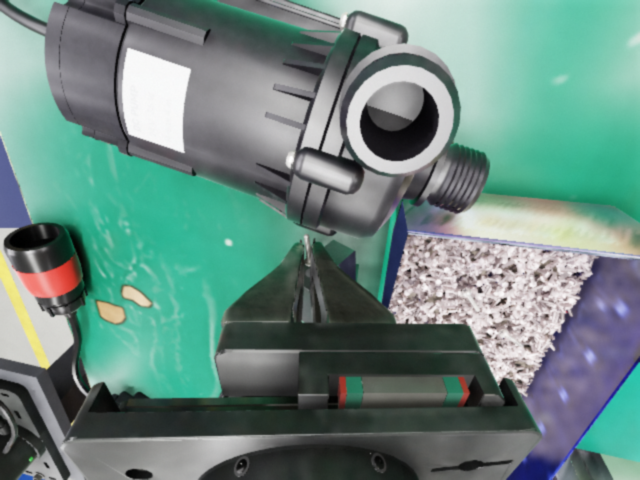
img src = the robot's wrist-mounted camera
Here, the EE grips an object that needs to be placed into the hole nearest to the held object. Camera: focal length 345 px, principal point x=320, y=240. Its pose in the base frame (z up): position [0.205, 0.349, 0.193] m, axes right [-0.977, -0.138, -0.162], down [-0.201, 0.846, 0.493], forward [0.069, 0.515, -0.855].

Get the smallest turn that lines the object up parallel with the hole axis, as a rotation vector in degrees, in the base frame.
[0, 0, -1]

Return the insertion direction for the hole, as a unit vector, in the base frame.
[-0.18, 0.96, -0.20]

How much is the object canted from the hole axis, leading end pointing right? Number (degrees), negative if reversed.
1

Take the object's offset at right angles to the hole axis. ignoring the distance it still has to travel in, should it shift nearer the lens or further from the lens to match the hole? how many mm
nearer the lens, 4.0 mm

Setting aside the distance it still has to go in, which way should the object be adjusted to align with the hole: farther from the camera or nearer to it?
Nearer

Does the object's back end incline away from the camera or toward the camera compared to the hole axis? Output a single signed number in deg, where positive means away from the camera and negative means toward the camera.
0

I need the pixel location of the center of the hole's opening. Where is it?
x=311, y=272

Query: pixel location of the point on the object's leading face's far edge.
x=309, y=259

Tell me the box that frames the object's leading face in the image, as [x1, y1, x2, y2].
[304, 259, 316, 268]

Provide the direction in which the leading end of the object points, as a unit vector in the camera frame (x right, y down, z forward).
[0.08, 0.75, 0.66]

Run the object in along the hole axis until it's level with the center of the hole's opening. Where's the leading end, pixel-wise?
x=310, y=267

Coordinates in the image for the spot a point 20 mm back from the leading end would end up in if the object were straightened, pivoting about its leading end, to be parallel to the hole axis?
x=306, y=233
